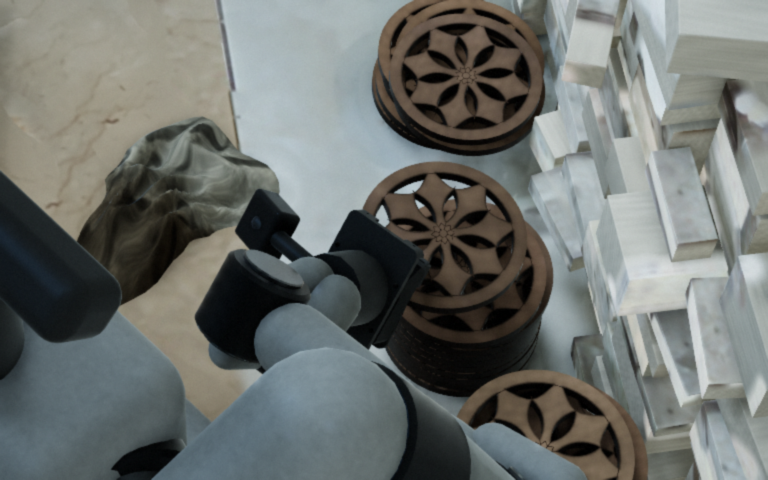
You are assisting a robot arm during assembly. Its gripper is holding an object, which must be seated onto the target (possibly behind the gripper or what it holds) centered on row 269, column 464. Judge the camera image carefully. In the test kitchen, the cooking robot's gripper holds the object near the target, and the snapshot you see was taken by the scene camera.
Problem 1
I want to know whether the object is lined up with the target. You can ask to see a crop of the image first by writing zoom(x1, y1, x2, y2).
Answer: zoom(280, 70, 640, 430)
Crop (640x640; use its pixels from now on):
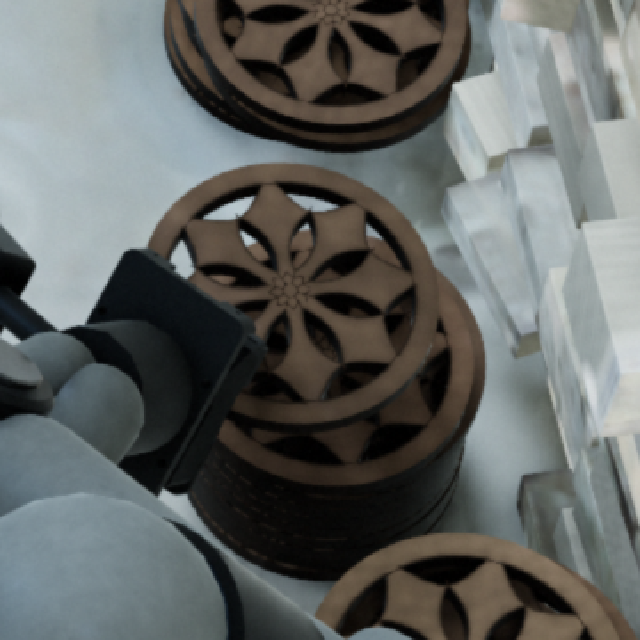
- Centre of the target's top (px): (327, 355)
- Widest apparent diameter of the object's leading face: 299 px
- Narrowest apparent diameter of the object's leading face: 256 px
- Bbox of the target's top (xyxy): [180, 229, 473, 486]
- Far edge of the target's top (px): (350, 231)
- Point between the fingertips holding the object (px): (235, 369)
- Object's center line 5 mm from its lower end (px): (289, 295)
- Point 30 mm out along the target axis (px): (333, 322)
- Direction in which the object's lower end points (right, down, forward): [-0.09, 0.50, 0.86]
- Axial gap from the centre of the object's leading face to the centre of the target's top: 35.7 mm
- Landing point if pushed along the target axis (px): (280, 340)
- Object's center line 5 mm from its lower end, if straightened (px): (288, 295)

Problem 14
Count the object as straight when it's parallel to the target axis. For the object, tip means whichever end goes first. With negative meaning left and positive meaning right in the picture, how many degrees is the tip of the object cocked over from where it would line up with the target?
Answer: -2°

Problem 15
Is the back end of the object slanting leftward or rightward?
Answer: It slants rightward.

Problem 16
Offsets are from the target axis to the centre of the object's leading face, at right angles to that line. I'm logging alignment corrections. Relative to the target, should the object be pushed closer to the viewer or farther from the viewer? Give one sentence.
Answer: It should be pushed closer to the viewer.

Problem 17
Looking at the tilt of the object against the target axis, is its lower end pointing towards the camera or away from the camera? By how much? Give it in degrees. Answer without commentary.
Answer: 0°
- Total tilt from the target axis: 2°
